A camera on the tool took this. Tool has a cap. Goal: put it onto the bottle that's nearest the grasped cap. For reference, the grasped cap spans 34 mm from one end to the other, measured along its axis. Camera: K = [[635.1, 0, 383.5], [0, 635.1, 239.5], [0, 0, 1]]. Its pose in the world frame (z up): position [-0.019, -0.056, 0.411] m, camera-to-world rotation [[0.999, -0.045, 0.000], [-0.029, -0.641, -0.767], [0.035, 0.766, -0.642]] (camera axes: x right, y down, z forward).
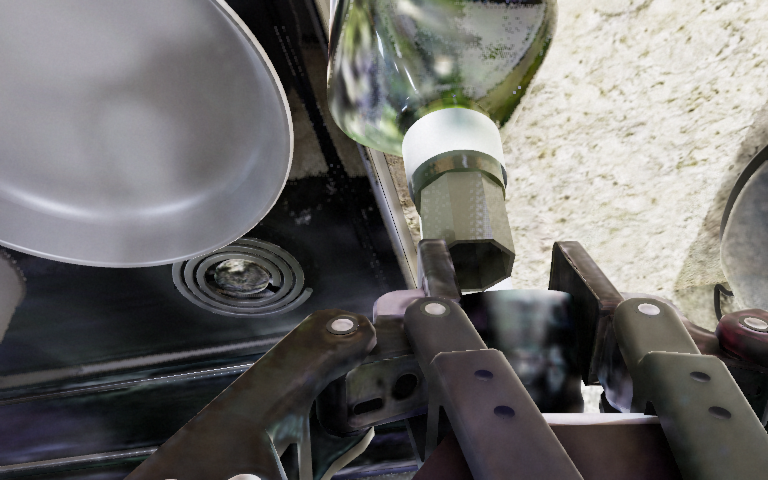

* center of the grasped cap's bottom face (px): (509, 300)
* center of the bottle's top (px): (470, 267)
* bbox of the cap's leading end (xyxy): [446, 288, 574, 311]
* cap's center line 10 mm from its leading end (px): (512, 341)
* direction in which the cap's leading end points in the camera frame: [-0.01, -0.96, 0.27]
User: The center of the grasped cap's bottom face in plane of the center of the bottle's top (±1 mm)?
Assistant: no
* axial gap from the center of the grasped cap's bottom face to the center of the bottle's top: 18.5 mm
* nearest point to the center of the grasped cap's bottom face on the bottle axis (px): (478, 323)
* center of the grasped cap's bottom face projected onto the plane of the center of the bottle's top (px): (498, 243)
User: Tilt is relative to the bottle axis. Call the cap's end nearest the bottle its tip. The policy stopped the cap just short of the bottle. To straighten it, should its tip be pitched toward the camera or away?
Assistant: Its tip should be pitched away from the camera.
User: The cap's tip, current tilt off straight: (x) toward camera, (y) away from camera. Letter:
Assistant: x
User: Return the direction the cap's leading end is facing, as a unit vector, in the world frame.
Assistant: [0.04, 0.41, -0.91]
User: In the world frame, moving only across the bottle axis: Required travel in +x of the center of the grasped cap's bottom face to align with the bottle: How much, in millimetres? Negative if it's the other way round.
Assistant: -6.7
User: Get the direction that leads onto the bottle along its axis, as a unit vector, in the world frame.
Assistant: [0.00, 0.00, -1.00]
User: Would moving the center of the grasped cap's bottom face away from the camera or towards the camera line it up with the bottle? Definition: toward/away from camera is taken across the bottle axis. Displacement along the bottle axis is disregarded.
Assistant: away
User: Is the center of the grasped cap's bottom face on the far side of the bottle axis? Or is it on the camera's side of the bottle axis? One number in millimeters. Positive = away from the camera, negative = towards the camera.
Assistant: -8.5
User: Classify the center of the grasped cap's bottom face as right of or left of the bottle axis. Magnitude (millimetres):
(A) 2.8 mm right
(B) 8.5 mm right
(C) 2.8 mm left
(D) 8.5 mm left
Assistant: B
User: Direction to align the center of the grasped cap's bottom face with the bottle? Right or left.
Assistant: left
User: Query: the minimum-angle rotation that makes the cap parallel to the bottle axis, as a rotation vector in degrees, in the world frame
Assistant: [-24, 2, 0]
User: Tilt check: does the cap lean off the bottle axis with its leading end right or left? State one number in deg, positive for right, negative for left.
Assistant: 7
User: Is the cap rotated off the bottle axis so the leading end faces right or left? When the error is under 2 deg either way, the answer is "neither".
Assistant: right
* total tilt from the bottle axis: 24 deg
